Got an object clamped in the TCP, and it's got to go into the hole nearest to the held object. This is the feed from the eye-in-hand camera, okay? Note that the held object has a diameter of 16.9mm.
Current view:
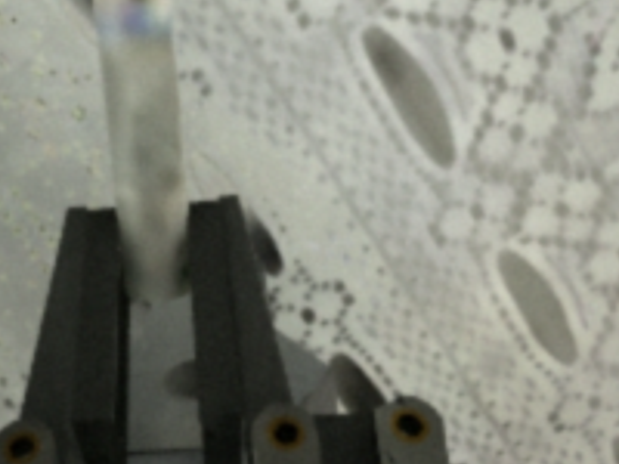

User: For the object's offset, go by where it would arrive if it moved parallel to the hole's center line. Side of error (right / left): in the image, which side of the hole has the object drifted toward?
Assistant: Left

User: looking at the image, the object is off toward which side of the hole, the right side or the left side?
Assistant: the left side

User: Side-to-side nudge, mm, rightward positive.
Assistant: 5.2 mm

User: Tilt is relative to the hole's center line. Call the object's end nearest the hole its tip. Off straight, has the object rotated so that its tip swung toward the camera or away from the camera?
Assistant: Away from the camera

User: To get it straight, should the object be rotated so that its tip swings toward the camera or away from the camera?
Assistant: Toward the camera

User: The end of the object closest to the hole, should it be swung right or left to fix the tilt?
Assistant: It should be swung right.

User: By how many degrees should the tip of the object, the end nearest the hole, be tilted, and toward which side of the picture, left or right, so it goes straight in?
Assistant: 4° to the right

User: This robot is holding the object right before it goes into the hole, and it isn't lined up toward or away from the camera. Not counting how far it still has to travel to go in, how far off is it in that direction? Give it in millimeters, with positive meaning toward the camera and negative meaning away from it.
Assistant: -2.4 mm
